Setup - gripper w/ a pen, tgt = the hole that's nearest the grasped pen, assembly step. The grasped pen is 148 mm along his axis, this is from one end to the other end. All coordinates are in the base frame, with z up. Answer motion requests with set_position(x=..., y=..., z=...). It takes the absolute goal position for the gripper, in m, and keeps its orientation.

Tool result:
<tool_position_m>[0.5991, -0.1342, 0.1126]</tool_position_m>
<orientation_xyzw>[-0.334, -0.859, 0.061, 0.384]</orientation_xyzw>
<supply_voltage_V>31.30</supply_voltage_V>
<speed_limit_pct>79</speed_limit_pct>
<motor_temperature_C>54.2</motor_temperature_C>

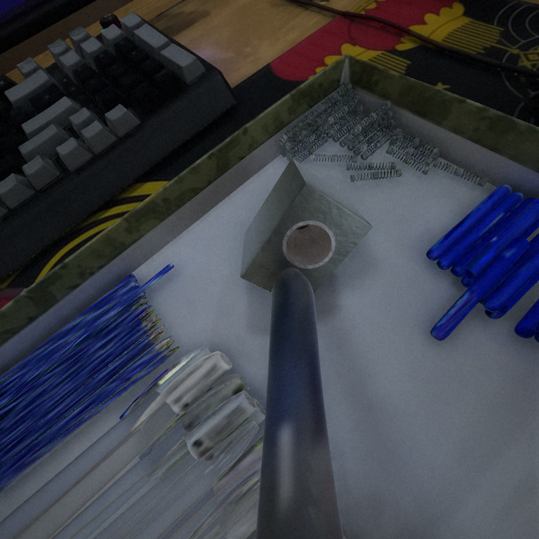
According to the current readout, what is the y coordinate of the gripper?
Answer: -0.1342

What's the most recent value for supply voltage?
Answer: 31.30 V
